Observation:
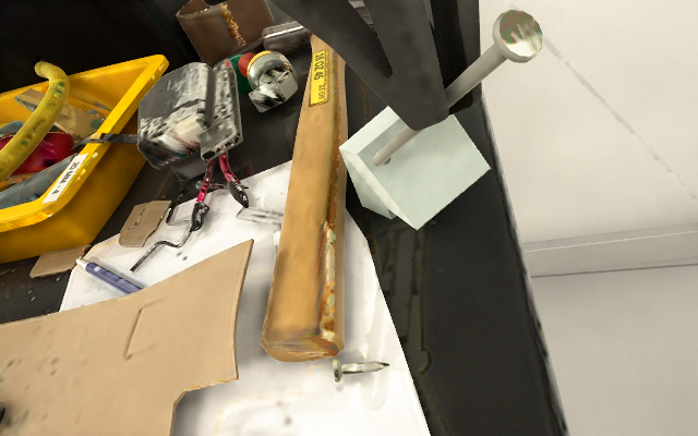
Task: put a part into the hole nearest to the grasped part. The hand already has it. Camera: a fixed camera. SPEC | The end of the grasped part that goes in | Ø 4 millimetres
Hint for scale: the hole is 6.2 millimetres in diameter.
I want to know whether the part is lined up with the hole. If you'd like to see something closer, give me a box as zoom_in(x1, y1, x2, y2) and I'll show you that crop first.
zoom_in(310, 130, 420, 240)
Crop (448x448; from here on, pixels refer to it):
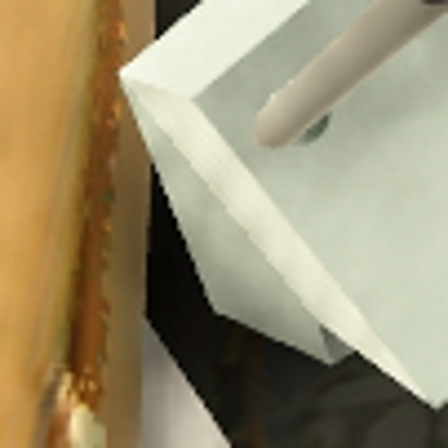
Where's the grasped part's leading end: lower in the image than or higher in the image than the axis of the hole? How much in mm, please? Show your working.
Leading end at [258, 142], hole at [299, 111]
Gap along the axis ≈ 0.6 mm
Pushed straight in, it lands at [256, 141]
Its miss has a component of 29.3 px toward the bottom of the picture
Scale that way ≈ 10.87 px/mm
Offset = 29.3 / 10.87 = 2.7 mm
=> Lower, 2.7 mm
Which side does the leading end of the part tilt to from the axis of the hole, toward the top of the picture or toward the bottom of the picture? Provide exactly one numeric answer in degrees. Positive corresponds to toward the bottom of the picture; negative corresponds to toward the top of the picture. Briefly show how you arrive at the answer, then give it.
Leading end at [258, 142]
30 mm back along its center line: [377, 35]
If it were straight, that would be at [344, 177]
The difference has a component of 139.2 px toward the top of the picture
At about 13.34 px/mm, that's 139.2 / 13.34 = 10.4 mm
Its tail end leans asin(10.4 / 30) = 20° that way, so its leading end points toward the bottom of the picture
=> 20
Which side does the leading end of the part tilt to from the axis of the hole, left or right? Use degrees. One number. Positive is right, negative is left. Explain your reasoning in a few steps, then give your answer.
Leading end at [258, 142]
30 mm back along its center line: [377, 35]
If it were straight, that would be at [344, 177]
The difference has a component of 37.2 px right
At about 12.81 px/mm, that's 37.2 / 12.81 = 2.9 mm
Its tail end leans asin(2.9 / 30) = 6° that way, so its leading end points left
=> -6
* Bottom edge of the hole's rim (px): [298, 145]
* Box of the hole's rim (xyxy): [267, 78, 331, 144]
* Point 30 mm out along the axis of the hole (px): [394, 139]
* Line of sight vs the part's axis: 24°
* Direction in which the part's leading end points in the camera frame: [-0.25, 0.15, 0.96]
